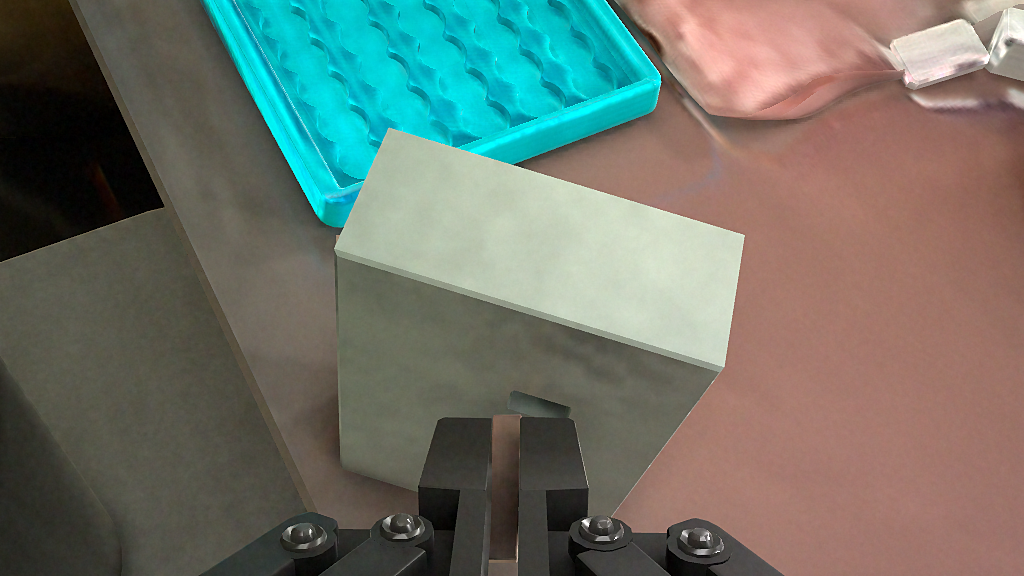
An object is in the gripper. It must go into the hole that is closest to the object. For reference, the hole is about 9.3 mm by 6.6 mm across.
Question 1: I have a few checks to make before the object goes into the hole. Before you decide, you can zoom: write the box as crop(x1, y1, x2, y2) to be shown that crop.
crop(360, 276, 660, 576)
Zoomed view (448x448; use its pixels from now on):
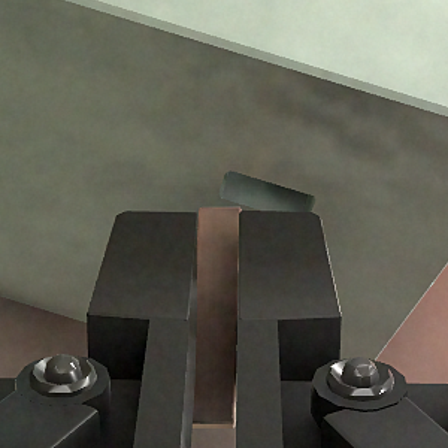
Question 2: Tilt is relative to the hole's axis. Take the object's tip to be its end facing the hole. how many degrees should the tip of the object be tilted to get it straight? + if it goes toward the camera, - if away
+3°
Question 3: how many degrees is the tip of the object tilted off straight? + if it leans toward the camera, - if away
-3°
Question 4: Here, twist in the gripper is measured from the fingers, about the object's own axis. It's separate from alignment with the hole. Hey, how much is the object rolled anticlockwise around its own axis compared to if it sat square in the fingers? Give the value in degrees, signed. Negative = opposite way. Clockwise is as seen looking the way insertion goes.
+5
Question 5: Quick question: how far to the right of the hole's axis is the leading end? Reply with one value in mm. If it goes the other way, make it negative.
-4.0
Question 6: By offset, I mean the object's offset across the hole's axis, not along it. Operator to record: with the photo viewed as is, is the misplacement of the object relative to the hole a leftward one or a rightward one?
Leftward
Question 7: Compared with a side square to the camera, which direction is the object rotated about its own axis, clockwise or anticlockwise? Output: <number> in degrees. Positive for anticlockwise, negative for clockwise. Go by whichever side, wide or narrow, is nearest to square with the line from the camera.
+5
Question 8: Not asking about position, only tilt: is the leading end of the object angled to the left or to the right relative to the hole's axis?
Left
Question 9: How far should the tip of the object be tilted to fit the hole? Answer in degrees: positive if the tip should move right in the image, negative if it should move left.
+12°
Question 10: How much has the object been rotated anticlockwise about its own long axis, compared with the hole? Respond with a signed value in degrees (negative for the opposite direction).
+13
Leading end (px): (220, 209)
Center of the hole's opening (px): (266, 197)
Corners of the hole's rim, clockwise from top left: (226, 169), (318, 197), (305, 223), (217, 196)
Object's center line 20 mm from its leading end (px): (212, 409)
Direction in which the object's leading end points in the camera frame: [0.04, -0.81, 0.58]
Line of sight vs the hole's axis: 64 deg
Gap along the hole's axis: 2.5 mm
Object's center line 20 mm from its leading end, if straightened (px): (164, 404)
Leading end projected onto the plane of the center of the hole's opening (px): (227, 187)
